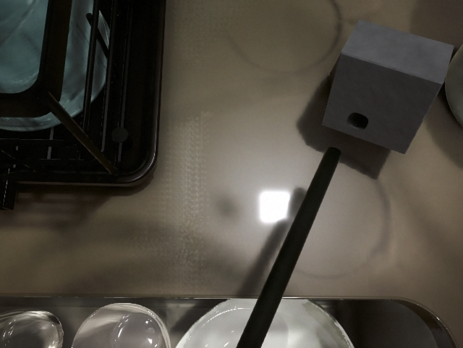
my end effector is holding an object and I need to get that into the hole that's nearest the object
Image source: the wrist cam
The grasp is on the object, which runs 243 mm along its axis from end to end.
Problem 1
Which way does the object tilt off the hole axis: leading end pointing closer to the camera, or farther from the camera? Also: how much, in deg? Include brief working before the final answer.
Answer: Leading end at (333, 151)
50 mm back along its center line: (300, 228)
If it were straight, that would be at (295, 233)
The difference has a component of 6.4 px closer to the camera
At about 1.33 px/mm, that's 6.4 / 1.33 = 4.8 mm
Its back end leans asin(4.8 / 50) = 6° that way, so its leading end points farther from the camera
Final answer: 6 degrees farther
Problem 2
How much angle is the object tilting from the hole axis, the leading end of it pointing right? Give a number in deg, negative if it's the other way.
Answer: -1
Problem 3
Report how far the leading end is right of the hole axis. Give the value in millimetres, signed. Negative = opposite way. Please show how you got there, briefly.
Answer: Leading end at (333, 151), hole at (357, 121)
Gap along the axis ≈ 26.2 mm
Pushed straight in, it lands at (349, 118)
Its miss has a component of 8.4 px left
Scale that way ≈ 2.01 px/mm
Offset = 8.4 / 2.01 = 4.2 mm
Final answer: -4.2
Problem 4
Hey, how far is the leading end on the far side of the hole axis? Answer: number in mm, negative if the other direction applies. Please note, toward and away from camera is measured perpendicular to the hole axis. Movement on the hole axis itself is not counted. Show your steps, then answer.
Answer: Leading end at (333, 151), hole at (357, 121)
Gap along the axis ≈ 26.2 mm
Pushed straight in, it lands at (349, 118)
Its miss has a component of 0.2 px closer to the camera
Scale that way ≈ 1.52 px/mm
Offset = 0.2 / 1.52 = 0.1 mm
Final answer: -0.1
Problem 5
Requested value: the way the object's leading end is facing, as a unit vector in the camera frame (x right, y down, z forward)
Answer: [0.42, -0.64, 0.64]
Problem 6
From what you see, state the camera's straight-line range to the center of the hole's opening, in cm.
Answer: 21.9 cm
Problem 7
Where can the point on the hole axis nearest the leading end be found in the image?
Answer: (342, 155)
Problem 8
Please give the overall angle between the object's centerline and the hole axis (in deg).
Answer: 6
